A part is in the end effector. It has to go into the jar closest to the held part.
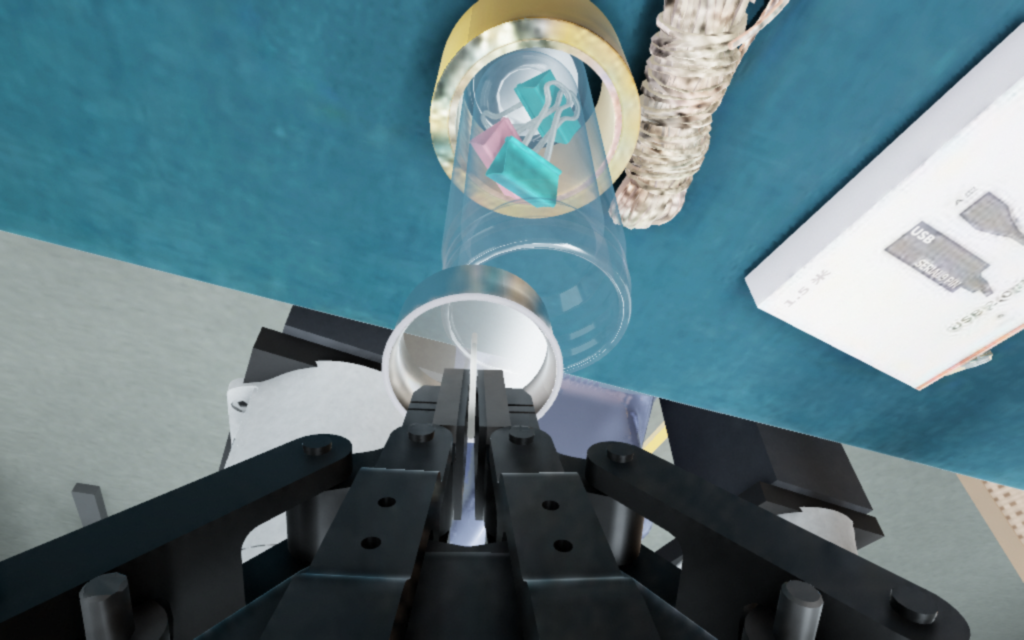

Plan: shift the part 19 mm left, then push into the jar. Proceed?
No. That move goes the wrong way. Tilt the part's rear end 13° away from the camera, pivoting on its leading end. Move the part 19 mm right. Then push it straight in.
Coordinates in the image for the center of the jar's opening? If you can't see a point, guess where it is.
[536, 317]
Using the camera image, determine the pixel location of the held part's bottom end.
[474, 333]
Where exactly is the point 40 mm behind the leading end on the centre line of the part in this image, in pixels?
[471, 416]
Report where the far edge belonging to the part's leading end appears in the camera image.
[476, 394]
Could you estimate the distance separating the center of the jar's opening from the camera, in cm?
19.0 cm
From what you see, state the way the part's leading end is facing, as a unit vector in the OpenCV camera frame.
[-0.04, -0.50, 0.86]
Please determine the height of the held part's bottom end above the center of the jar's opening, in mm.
8 mm
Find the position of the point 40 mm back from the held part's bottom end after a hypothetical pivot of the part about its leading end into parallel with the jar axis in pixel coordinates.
[467, 441]
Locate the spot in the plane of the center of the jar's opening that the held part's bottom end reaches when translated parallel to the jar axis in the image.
[475, 315]
